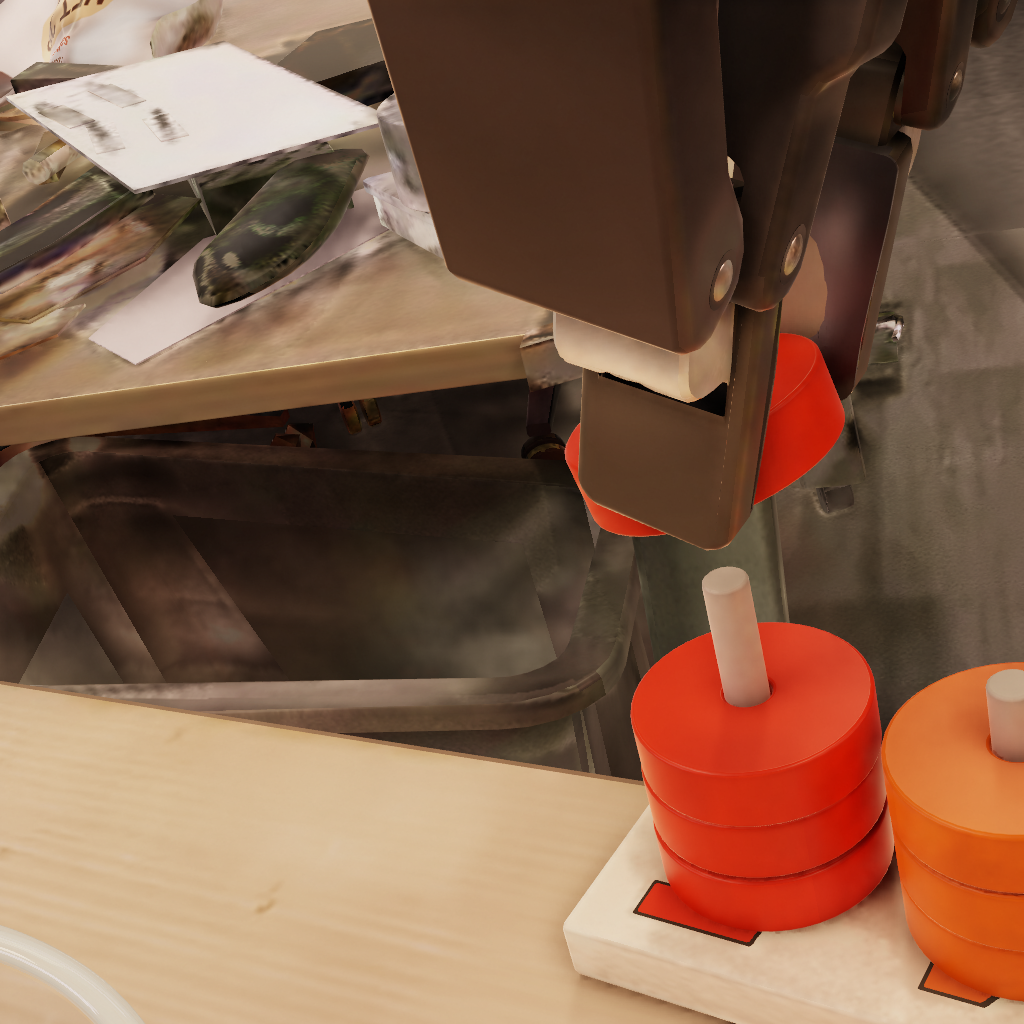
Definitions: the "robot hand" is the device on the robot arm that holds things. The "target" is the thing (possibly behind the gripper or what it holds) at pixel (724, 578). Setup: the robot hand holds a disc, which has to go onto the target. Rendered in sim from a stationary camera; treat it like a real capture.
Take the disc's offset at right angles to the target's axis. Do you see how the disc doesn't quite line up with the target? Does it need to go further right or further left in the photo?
It needs to go further left.
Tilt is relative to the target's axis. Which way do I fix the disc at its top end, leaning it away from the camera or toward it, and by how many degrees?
Toward the camera, 7°
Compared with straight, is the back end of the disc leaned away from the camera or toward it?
Away from the camera
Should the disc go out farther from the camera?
Yes
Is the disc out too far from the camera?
No
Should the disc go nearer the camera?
No
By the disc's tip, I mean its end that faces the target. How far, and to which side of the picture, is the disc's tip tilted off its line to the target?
12° to the right
